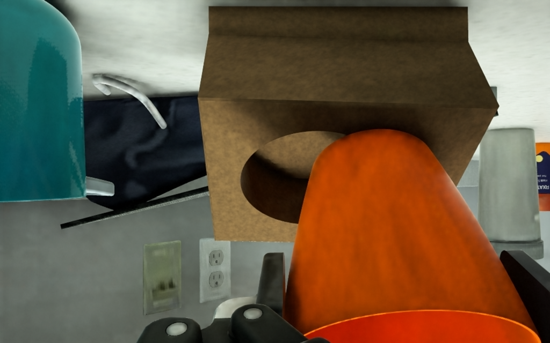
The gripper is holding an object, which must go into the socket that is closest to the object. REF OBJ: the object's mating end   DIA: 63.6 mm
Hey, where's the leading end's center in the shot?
(371, 170)
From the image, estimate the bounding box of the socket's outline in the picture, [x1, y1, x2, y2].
[240, 131, 386, 224]
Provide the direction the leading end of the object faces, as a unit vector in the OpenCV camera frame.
[0.01, -0.75, 0.66]
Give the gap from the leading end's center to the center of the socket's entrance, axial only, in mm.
2 mm
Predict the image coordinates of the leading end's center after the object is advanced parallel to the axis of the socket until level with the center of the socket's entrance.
(370, 167)
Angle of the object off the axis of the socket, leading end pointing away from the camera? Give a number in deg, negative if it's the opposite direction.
0.2
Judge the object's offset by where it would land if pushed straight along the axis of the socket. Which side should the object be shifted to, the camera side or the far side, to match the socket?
The far side, 6 mm.
